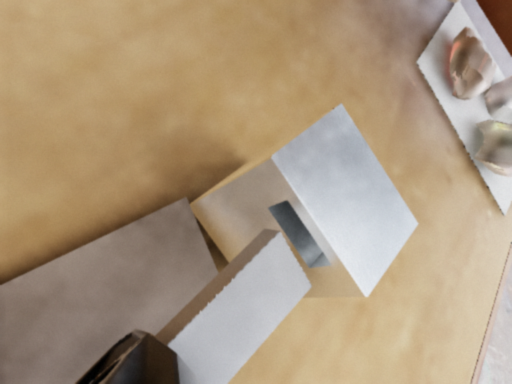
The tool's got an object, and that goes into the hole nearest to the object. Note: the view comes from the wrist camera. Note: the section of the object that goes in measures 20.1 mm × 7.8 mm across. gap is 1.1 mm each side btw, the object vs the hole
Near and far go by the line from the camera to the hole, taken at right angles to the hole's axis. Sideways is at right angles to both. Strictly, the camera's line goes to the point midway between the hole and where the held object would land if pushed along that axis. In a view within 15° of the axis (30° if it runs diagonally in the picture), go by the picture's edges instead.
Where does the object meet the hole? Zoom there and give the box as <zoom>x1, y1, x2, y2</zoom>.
<zoom>160, 144, 400, 384</zoom>
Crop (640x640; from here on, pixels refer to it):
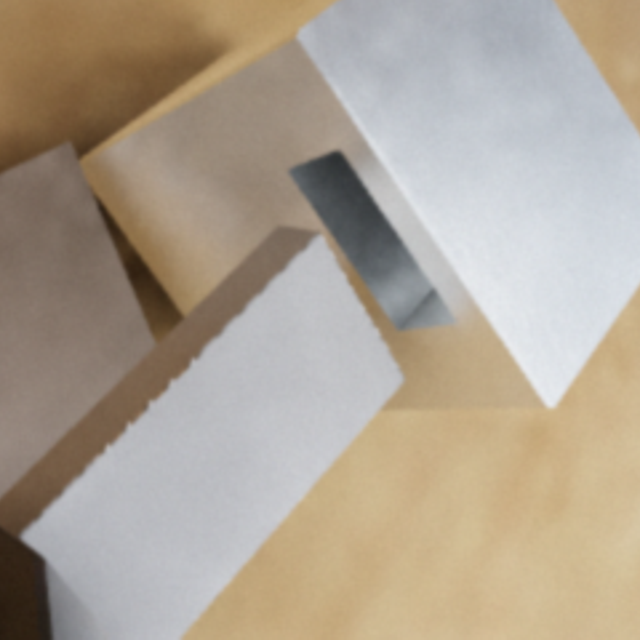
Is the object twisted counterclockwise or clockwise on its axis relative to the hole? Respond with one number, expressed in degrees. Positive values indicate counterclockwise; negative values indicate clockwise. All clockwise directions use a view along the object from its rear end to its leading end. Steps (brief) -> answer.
Across its leading end, its midline runs from (298, 228) to (387, 368)
Matched to the hole, that would run from (288, 228) to (398, 370)
So it's rolled about 12° clockwise
=> -12
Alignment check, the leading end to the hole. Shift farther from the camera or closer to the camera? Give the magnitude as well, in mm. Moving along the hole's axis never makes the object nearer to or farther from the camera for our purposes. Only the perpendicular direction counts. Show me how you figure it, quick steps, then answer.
Leading end at (344, 300), hole at (370, 244)
Gap along the axis ≈ 4.7 mm
Pushed straight in, it lands at (369, 273)
Its miss has a component of 21.0 px farther from the camera
Scale that way ≈ 5.15 px/mm
Offset = 21.0 / 5.15 = 4.1 mm
=> 4.1 mm closer
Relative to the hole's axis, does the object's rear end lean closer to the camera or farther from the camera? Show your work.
If it were straight, the object would be seen about 59° from end-on
It's seen about 68° from end-on
Its rear end leans 68 - 59 = 9° farther from the camera, so its leading end points closer to the camera
=> Farther
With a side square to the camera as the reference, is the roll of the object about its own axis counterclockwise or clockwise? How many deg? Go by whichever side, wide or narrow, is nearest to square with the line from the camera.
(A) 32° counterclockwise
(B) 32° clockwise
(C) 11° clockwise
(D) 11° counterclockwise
B
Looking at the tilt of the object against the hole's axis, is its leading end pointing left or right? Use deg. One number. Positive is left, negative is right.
0
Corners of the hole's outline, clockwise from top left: (286, 169), (339, 149), (458, 323), (397, 331)
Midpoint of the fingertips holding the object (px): (18, 624)
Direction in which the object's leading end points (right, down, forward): [0.68, -0.59, 0.43]
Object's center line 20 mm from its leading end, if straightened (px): (220, 429)
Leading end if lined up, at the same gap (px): (343, 271)
